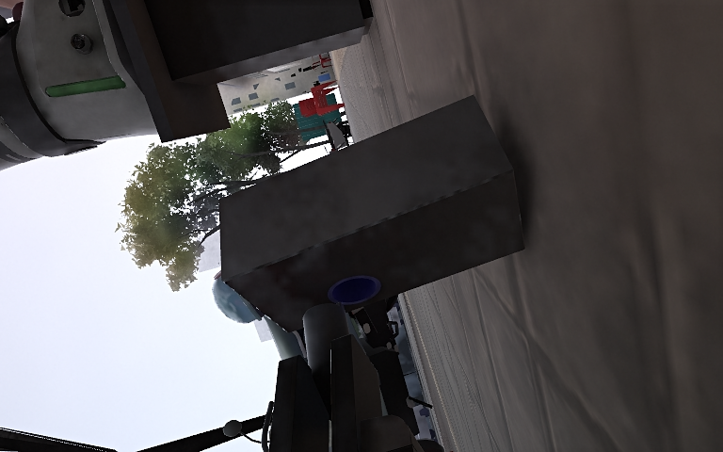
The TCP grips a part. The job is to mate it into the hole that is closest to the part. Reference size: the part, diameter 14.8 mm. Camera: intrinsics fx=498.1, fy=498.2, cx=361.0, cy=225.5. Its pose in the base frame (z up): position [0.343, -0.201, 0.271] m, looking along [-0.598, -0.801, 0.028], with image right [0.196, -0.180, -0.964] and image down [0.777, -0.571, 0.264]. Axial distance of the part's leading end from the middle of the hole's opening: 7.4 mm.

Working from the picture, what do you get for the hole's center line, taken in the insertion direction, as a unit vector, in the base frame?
[-1.00, 0.00, 0.00]

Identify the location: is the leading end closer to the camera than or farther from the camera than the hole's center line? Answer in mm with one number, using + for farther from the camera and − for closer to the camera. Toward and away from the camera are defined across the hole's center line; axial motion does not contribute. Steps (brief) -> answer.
Leading end at (323, 310), hole at (354, 290)
Gap along the axis ≈ 7.4 mm
Pushed straight in, it lands at (320, 291)
Its miss has a component of 5.8 px closer to the camera
Scale that way ≈ 1.42 px/mm
Offset = 5.8 / 1.42 = 4.1 mm
Answer: -4.1

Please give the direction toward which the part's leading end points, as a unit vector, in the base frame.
[-1.00, 0.00, -0.01]

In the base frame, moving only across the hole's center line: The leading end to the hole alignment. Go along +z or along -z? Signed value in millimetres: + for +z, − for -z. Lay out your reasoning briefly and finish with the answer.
Move right ≈ 11.8 mm, along [0.00, -0.12, -0.99]
Move farther from the camera ≈ 4.1 mm, along [0.00, -0.99, 0.12]
z: 11.8 × -0.99 + 4.1 × 0.12 = -11.2 mm
Answer: -11.2

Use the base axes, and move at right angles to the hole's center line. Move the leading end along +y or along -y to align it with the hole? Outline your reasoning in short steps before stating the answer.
Move right ≈ 11.8 mm, along [0.00, -0.12, -0.99]
Move farther from the camera ≈ 4.1 mm, along [0.00, -0.99, 0.12]
y: 11.8 × -0.12 + 4.1 × -0.99 = -5.5 mm
Answer: -y

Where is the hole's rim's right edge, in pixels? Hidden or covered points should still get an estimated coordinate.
(376, 286)

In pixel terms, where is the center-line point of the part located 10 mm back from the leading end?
(328, 336)

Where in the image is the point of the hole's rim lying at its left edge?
(332, 295)

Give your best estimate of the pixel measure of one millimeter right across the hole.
2.8

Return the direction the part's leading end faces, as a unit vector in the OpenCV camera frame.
[-0.18, -0.78, 0.60]

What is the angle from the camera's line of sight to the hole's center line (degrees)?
60

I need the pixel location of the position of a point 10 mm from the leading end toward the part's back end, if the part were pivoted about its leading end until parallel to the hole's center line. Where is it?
(328, 336)

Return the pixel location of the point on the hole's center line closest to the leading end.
(358, 308)

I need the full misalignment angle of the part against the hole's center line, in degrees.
1
